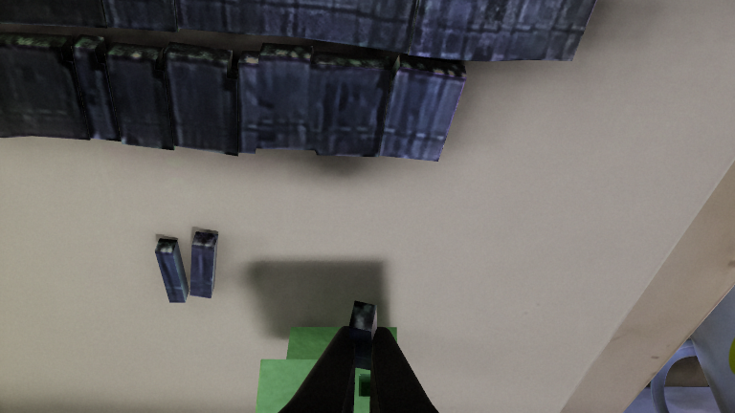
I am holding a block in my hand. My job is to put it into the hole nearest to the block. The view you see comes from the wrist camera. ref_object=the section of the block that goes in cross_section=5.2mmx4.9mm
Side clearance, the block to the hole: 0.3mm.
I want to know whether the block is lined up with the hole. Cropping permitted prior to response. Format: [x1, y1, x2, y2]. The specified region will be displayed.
[290, 283, 420, 413]
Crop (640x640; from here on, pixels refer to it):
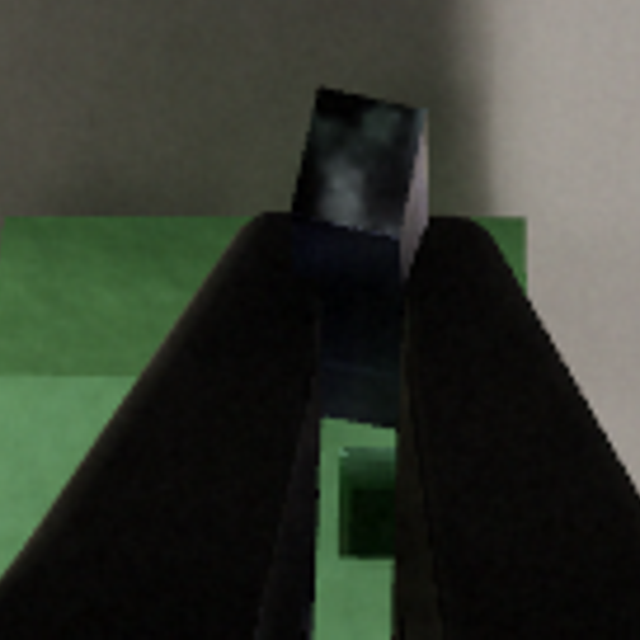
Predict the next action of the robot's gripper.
Swing the block's back end 5 degrees toward the bottom of the picture, pivoting on its leading end. Turn it 10 degrees anticlockwise, as seen from its back end. Then guide it straight in.
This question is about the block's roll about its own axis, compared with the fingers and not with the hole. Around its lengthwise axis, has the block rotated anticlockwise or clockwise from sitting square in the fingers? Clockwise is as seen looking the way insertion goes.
Clockwise
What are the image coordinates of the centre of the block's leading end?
(363, 366)
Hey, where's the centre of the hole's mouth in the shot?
(394, 502)
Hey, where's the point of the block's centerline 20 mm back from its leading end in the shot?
(329, 189)
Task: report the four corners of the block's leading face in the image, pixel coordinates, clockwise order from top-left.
(321, 301), (429, 320), (407, 432), (296, 412)
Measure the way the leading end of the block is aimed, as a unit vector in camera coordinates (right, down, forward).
[0.06, 0.55, 0.83]
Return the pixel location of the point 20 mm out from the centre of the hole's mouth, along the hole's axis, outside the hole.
(378, 419)
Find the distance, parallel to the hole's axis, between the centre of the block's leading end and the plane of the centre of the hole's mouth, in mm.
Hard to tell from nearly end-on: probably 16 to 32 mm. A side view would settle it.
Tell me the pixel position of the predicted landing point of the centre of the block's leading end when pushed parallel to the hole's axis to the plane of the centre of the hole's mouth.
(389, 495)
